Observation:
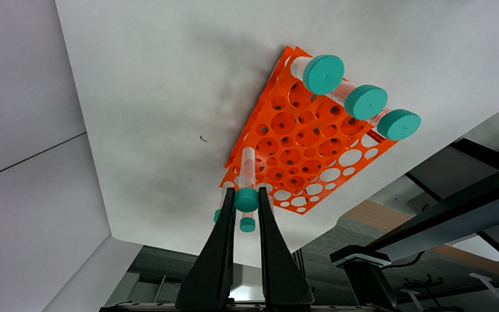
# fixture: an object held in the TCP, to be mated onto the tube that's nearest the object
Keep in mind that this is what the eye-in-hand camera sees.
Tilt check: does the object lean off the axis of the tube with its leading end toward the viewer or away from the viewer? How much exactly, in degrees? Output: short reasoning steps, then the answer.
Leading end at (247, 195)
10 mm back along its center line: (246, 205)
If it were straight, that would be at (246, 205)
The difference has a component of 0.1 px toward the viewer
At about 0.72 px/mm, that's 0.1 / 0.72 = 0.1 mm
Its rear end leans asin(0.1 / 10) = 1° that way, so its leading end points away from the viewer
Answer: away, 1°
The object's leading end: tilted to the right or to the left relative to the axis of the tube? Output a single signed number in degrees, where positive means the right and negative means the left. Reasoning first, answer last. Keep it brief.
Leading end at (247, 195)
10 mm back along its center line: (246, 205)
If it were straight, that would be at (246, 205)
The difference has a component of 0.1 px to the left
At about 1.19 px/mm, that's 0.1 / 1.19 = 0.1 mm
Its rear end leans asin(0.1 / 10) = 1° that way, so its leading end points to the right
Answer: +1
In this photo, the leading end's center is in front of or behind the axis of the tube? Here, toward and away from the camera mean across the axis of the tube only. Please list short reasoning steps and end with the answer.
Leading end at (247, 195), tube at (246, 186)
Gap along the axis ≈ 15.7 mm
Pushed straight on, it lands at (247, 182)
Its miss has a component of 3.9 px toward the viewer
Scale that way ≈ 0.69 px/mm
Offset = 3.9 / 0.69 = 5.7 mm
Answer: in front
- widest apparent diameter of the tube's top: 17 px
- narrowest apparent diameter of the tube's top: 11 px
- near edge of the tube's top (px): (247, 180)
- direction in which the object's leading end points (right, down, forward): [0.03, -0.59, 0.81]
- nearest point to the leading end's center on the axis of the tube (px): (246, 199)
